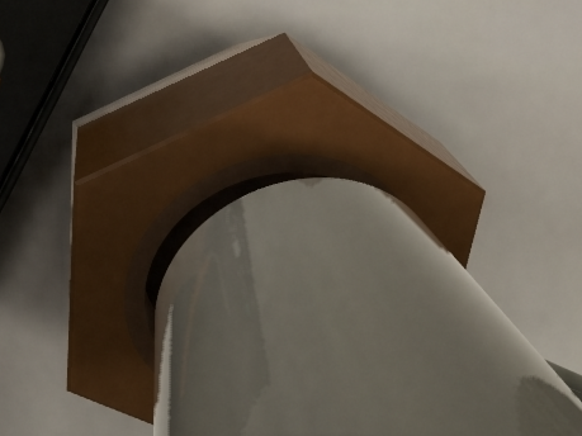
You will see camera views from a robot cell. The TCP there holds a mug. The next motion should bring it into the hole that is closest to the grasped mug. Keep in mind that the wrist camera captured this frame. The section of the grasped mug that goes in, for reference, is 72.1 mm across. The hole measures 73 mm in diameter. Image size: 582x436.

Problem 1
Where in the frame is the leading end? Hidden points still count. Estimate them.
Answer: (303,306)
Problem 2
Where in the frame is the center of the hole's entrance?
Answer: (279,291)
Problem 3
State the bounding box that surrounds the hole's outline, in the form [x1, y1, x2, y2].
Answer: [144, 172, 404, 395]
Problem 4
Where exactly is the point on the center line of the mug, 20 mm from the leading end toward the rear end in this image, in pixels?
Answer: (324,362)
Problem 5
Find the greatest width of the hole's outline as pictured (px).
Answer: 266 px
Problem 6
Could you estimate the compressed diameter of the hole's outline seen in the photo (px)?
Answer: 214 px
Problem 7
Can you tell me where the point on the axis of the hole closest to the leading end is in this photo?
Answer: (301,354)
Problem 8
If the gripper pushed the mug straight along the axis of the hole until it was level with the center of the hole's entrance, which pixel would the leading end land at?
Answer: (280,247)
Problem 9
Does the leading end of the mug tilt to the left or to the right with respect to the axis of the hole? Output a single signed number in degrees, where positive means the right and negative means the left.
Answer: 0
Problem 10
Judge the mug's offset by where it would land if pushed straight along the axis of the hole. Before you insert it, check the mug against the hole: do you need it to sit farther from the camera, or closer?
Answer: Farther
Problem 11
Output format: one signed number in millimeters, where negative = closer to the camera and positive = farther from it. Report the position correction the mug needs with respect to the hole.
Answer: 13
